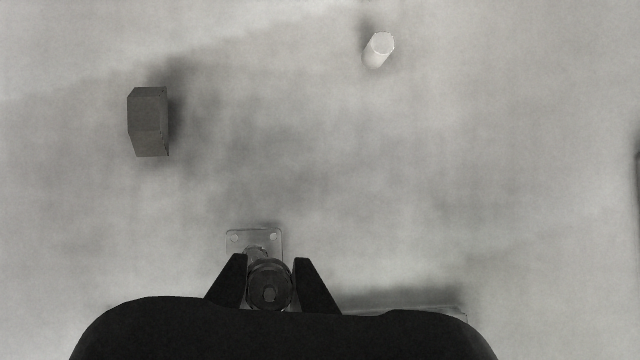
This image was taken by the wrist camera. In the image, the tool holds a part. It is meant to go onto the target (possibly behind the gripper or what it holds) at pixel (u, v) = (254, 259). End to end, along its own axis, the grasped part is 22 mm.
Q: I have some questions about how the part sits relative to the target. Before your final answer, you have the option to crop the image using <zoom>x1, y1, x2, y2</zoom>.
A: <zoom>210, 230, 320, 340</zoom>
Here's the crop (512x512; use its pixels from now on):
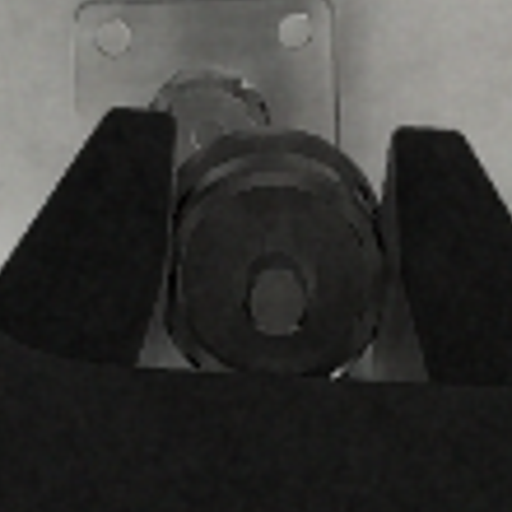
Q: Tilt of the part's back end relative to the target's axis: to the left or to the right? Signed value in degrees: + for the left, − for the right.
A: -1
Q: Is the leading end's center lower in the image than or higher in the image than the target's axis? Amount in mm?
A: 6.2 mm lower
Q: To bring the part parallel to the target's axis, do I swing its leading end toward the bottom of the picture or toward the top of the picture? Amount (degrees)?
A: 4° down
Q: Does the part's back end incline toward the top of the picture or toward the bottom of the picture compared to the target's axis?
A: Down
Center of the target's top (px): (207,137)
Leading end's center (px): (267,242)
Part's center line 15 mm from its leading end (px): (274,281)
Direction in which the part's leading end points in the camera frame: [-0.10, 0.00, 0.99]
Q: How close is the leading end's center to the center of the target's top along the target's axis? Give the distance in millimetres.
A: Can't tell exactly from nearly end-on: probably 0 to 18 mm. A look from the side would settle it.
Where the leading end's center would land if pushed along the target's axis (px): (266,235)
